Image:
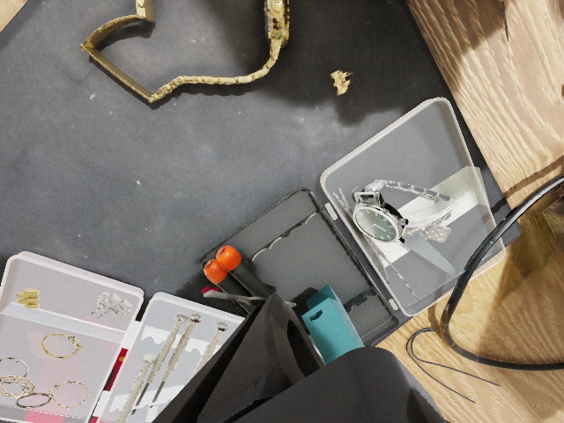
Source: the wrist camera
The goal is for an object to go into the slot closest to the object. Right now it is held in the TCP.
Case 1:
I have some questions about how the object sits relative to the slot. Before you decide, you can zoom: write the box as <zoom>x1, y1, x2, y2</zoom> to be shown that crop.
<zoom>260, 250, 360, 350</zoom>
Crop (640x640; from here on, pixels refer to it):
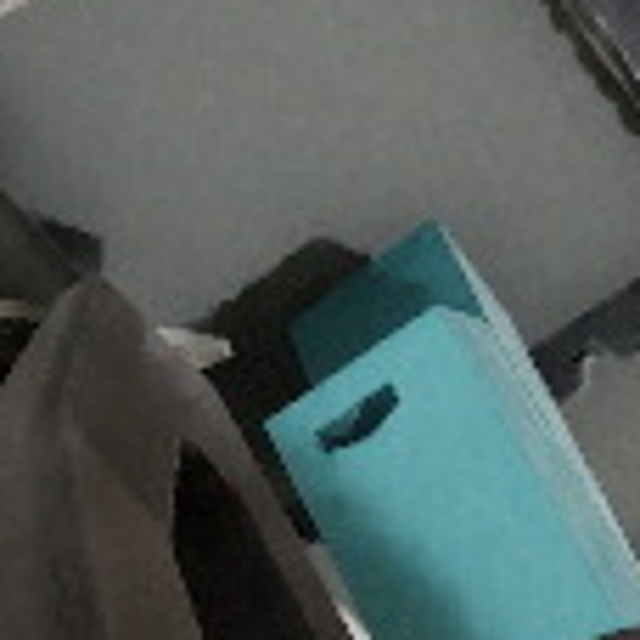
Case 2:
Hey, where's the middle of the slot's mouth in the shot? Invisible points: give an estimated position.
(359, 422)
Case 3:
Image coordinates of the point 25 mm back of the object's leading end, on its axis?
(41, 338)
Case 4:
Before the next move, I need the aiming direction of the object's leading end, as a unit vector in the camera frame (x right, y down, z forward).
[0.46, 0.34, 0.82]
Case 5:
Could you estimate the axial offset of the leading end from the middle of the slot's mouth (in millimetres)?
15.6 mm
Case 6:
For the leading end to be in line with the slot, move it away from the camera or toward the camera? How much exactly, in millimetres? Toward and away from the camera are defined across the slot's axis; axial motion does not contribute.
Toward, 8.2 mm
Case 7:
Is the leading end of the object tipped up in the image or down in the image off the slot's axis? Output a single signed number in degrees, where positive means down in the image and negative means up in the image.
-1
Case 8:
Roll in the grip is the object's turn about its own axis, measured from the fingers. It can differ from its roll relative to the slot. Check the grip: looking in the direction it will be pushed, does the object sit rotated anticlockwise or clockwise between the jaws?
It sits rotated clockwise between the jaws.
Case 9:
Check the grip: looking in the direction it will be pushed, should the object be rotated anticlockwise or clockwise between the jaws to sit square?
It should be rotated anticlockwise between the jaws.
